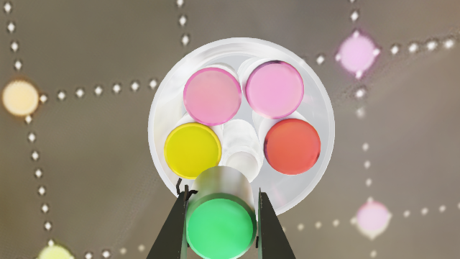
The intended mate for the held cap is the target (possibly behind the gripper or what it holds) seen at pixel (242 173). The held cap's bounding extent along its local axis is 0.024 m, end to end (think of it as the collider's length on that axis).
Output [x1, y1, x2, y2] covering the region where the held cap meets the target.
[170, 120, 280, 230]
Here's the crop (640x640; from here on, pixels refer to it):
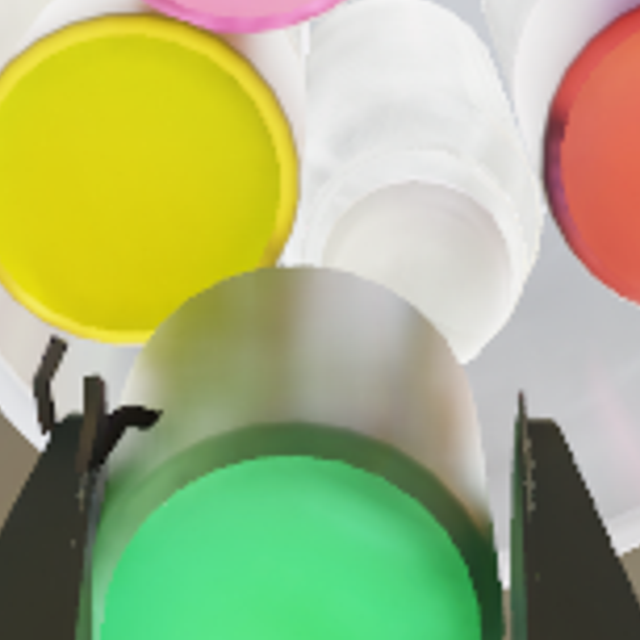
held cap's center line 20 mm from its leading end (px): (292, 603)

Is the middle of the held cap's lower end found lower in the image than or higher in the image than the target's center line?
lower

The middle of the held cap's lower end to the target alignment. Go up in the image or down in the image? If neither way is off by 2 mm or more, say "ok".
ok

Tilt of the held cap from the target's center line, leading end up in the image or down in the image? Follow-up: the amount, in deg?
up, 3°

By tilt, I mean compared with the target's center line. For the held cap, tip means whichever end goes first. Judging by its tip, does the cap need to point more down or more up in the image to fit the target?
down

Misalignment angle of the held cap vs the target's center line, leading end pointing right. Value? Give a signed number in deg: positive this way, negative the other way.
0

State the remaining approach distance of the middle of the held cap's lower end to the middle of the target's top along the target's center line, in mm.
Can't tell exactly from nearly end-on: about 7 to 24 mm. A look from the side would settle it.
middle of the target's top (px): (421, 311)
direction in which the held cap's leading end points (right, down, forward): [-0.01, -0.20, 0.98]
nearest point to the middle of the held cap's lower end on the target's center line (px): (435, 405)

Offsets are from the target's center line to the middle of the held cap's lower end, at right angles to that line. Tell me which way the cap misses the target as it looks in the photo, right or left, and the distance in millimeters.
Left, 6.2 millimeters

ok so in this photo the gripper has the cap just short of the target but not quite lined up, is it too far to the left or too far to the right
too far to the left
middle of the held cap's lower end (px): (297, 439)
